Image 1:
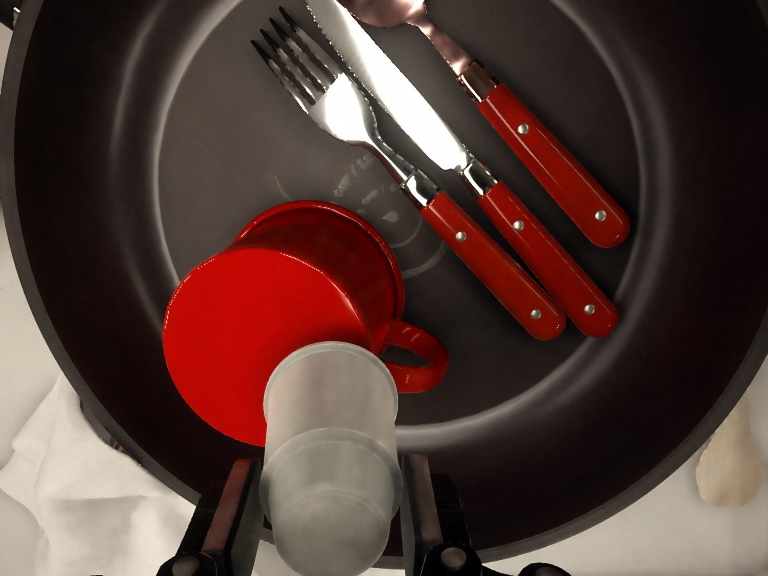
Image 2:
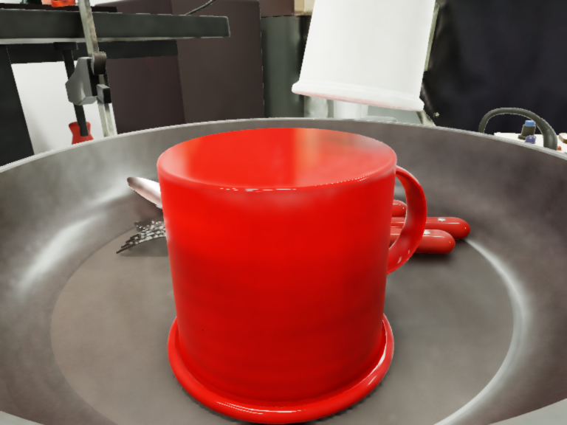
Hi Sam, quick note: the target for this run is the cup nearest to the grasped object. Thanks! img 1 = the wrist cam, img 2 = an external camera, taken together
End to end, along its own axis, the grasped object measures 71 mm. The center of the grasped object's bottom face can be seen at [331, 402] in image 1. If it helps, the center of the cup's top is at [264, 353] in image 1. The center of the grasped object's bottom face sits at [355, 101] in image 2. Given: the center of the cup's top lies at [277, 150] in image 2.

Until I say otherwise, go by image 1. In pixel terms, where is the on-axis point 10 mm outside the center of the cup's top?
[255, 364]
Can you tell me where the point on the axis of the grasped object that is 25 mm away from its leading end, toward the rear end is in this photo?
[331, 440]
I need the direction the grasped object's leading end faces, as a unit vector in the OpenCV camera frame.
[-0.08, -0.29, 0.95]
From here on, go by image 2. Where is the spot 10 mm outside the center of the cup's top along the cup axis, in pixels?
[276, 121]
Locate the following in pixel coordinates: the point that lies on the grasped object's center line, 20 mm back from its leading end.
[366, 42]
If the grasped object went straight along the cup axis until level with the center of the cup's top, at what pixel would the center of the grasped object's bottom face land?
[353, 141]
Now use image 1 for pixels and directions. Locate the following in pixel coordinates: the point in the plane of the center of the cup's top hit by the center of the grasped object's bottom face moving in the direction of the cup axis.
[339, 384]
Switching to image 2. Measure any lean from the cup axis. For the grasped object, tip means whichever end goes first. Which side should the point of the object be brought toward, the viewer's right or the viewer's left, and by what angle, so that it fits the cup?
The viewer's right, 9°
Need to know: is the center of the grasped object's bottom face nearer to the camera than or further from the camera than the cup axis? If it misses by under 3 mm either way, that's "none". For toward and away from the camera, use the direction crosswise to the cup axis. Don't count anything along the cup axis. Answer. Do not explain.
Further
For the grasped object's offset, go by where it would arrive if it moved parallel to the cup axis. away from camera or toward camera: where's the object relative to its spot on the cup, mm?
away from camera, 13 mm
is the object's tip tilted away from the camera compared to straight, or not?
no
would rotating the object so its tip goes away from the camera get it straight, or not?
yes
